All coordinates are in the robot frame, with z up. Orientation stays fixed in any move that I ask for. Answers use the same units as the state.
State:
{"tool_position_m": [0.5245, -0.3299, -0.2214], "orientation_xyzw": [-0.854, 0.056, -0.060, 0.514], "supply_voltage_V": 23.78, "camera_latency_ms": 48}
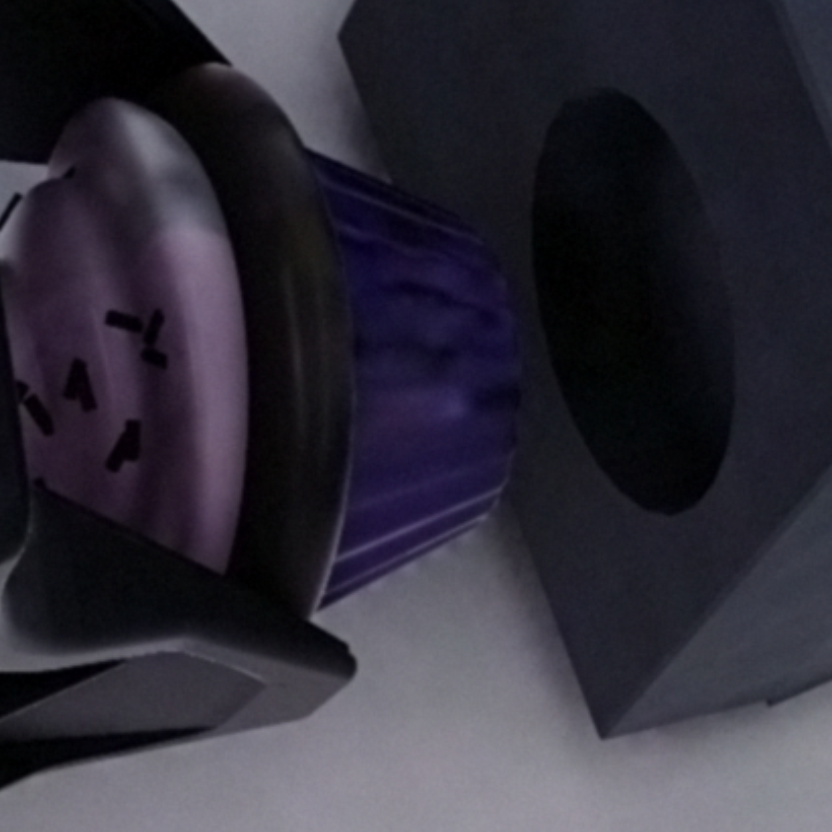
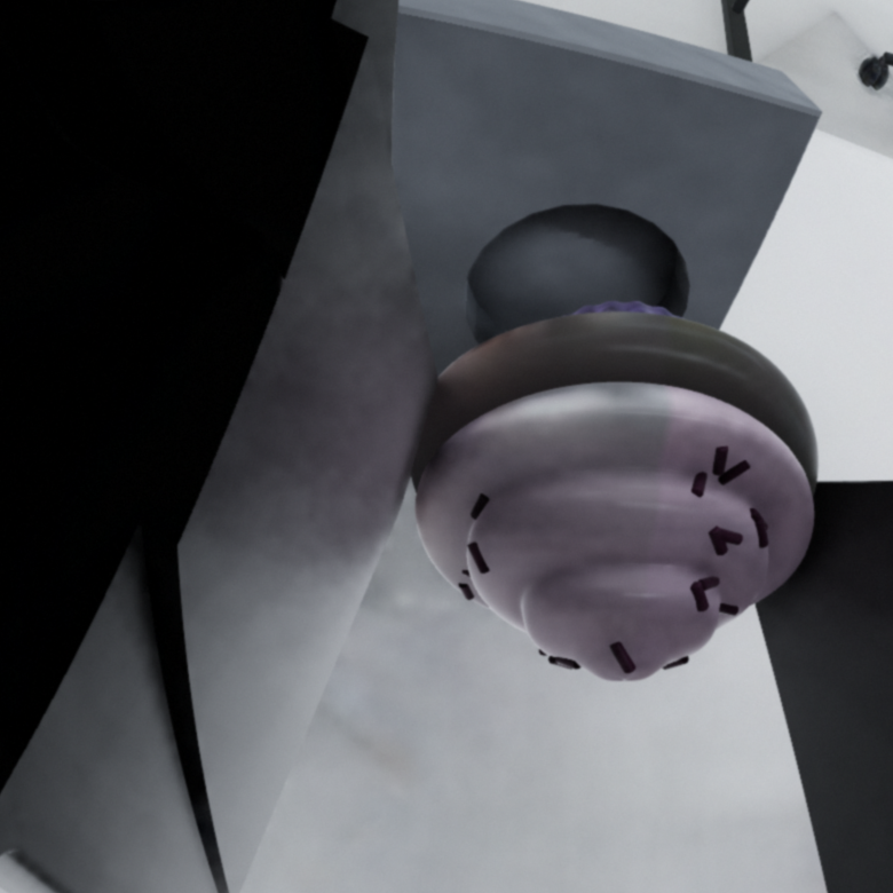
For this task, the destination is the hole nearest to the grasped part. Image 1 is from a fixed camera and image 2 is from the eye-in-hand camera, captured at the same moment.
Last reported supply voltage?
23.78 V
